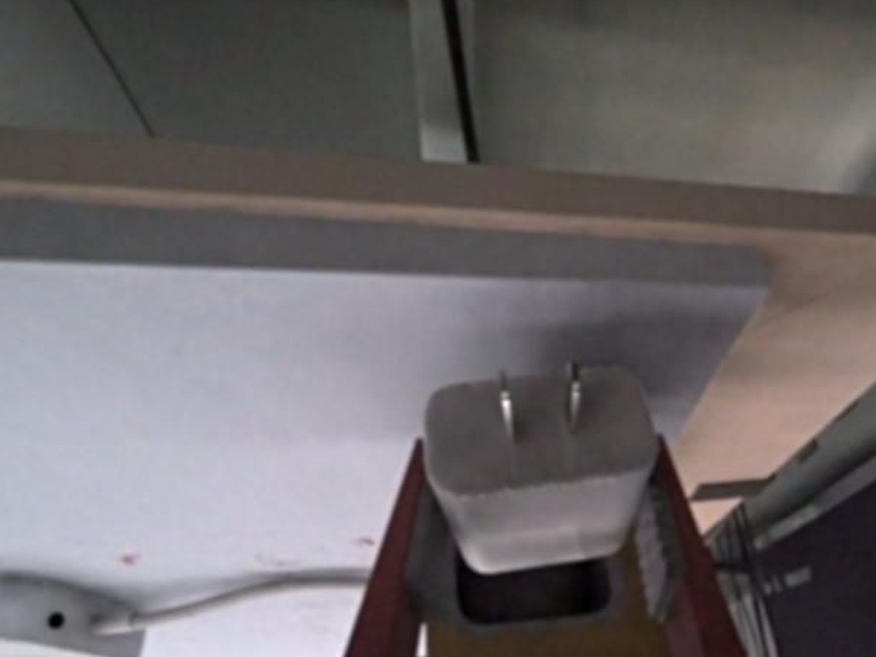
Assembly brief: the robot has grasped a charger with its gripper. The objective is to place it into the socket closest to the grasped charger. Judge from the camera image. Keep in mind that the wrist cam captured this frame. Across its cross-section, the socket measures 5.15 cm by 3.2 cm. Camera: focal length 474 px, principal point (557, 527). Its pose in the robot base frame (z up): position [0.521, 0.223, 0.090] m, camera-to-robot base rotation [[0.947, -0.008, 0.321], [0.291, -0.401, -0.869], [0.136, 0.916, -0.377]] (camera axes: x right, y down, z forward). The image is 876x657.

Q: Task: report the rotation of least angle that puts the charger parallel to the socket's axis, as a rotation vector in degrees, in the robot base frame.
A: [2, 0, -9]

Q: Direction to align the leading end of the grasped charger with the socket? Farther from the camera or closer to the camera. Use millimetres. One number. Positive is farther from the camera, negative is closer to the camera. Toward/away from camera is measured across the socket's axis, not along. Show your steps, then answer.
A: Leading end at (542, 522), socket at (534, 572)
Gap along the axis ≈ 21.7 mm
Pushed straight in, it lands at (532, 548)
Its miss has a component of 20.9 px farther from the camera
Scale that way ≈ 2.78 px/mm
Offset = 20.9 / 2.78 = 7.5 mm
Answer: -7.5

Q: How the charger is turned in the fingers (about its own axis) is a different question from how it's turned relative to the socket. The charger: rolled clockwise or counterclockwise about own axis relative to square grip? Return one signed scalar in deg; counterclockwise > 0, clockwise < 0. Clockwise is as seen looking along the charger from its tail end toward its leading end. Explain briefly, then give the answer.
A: Across its leading end, its midline runs from (463, 534) to (618, 511)
Square in the fingers, that would run from (463, 524) to (619, 521)
So it's rolled about 8° counterclockwise
Answer: 8

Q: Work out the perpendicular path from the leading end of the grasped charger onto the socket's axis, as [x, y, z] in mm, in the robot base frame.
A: [-0.4, 0.0, 8.3]

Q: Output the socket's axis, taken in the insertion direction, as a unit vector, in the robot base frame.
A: [0.11, -0.99, 0.00]

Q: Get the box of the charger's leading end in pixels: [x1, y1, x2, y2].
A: [460, 473, 628, 577]

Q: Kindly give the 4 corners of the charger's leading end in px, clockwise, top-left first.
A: (460, 494), (608, 473), (628, 553), (468, 577)

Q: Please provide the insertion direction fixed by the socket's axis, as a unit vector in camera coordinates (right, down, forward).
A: [-0.18, 0.40, 0.90]

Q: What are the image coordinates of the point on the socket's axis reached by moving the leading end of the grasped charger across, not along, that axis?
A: (544, 548)
